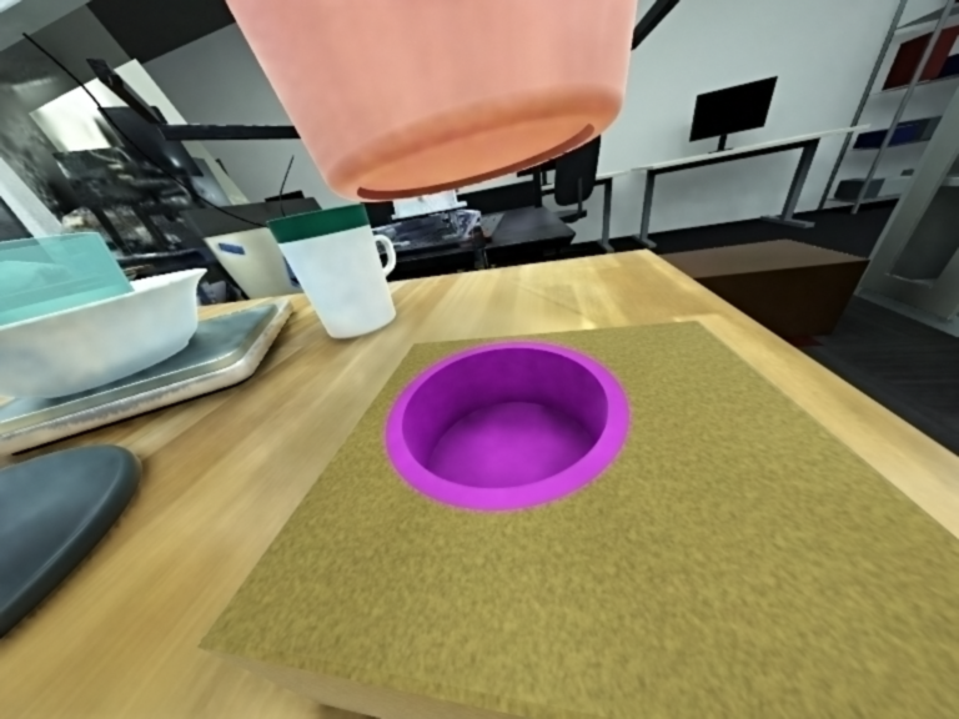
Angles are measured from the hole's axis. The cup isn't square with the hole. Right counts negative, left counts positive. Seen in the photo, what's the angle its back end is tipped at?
3°
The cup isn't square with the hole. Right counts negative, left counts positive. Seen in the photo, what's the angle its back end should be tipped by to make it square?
-3°
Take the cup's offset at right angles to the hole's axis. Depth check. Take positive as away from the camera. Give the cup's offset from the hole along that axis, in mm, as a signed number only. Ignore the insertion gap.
-5.3
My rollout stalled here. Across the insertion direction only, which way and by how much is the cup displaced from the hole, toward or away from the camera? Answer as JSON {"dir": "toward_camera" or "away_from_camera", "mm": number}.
{"dir": "toward_camera", "mm": 5.3}
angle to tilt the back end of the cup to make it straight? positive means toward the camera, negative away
+5°
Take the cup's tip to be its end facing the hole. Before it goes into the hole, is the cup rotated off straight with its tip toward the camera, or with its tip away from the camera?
It's rotated with its tip toward the camera.
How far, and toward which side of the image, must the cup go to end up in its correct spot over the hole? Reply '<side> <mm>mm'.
left 2.0mm
